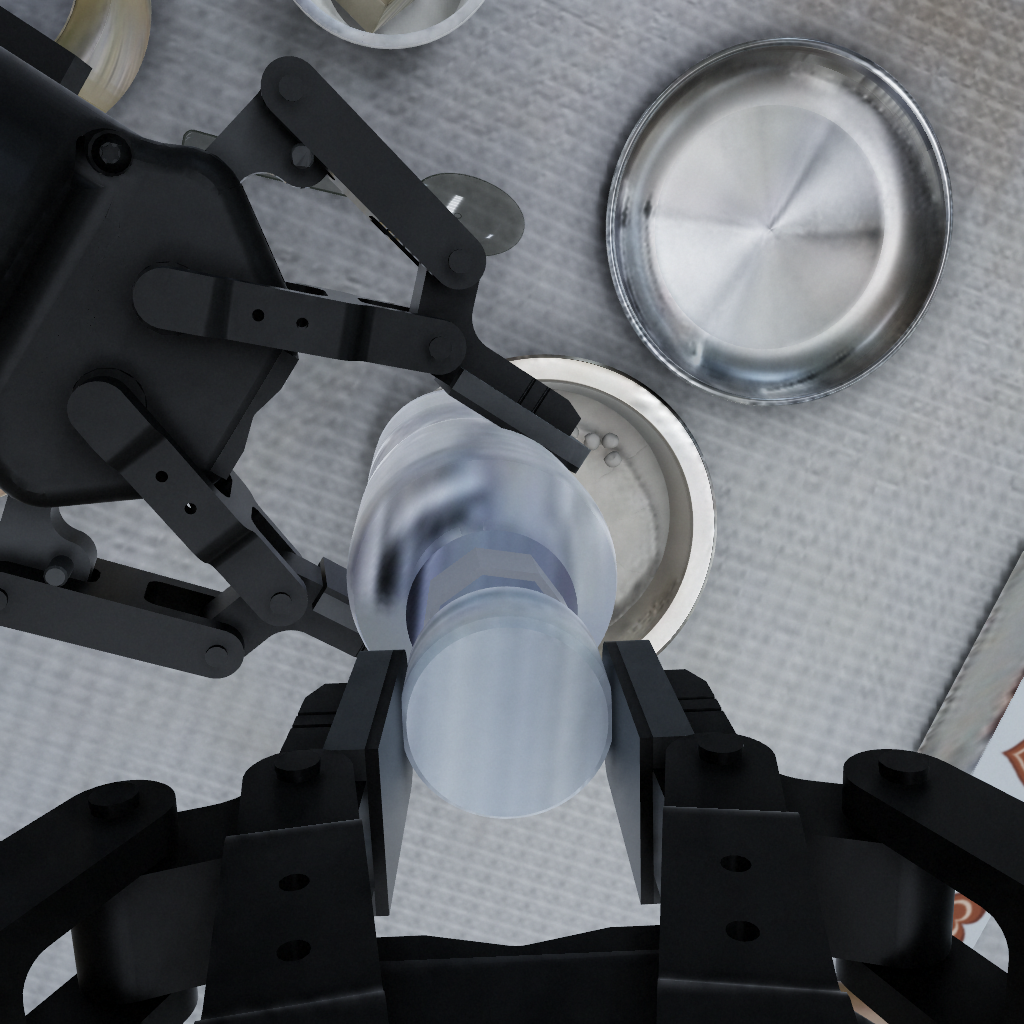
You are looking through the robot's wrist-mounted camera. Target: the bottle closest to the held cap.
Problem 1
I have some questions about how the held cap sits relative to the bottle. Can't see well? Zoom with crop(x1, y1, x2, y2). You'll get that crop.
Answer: crop(360, 490, 660, 790)
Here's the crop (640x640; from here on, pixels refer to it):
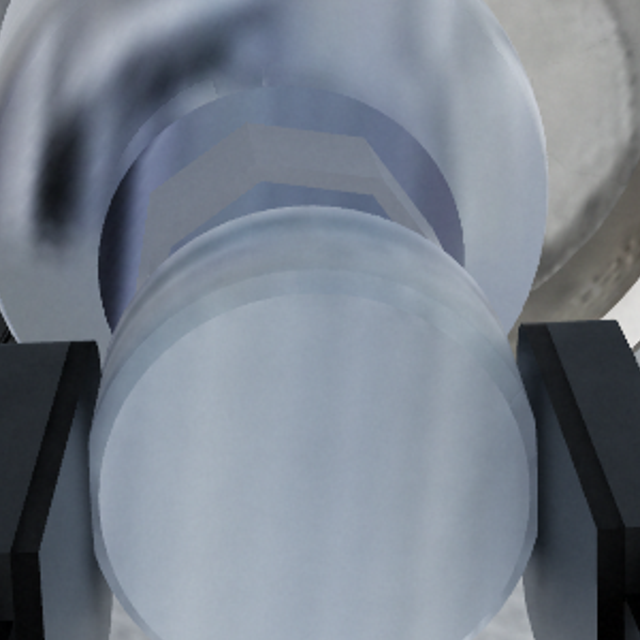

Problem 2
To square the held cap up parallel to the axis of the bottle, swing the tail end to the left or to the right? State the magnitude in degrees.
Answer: 4° right

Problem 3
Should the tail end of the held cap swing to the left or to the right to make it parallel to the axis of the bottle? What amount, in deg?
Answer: 4° right

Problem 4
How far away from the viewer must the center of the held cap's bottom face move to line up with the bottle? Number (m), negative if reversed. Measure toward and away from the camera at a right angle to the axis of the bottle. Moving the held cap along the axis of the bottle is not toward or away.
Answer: -0.0032

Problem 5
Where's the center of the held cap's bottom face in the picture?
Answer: (309, 408)

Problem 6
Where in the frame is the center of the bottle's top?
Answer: (295, 316)

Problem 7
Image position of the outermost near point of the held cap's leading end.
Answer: (262, 210)

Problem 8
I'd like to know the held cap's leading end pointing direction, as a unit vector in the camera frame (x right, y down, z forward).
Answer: [-0.03, -0.21, 0.98]

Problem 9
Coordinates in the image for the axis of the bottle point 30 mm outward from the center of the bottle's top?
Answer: (331, 464)

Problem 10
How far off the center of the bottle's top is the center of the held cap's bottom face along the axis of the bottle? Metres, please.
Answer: 0.0114 m

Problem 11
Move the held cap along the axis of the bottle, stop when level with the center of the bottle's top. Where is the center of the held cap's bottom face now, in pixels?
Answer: (297, 355)

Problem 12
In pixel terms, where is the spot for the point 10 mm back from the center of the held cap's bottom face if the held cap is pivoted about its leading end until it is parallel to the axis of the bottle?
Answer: (321, 460)

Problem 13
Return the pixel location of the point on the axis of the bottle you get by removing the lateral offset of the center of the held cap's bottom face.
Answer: (307, 367)
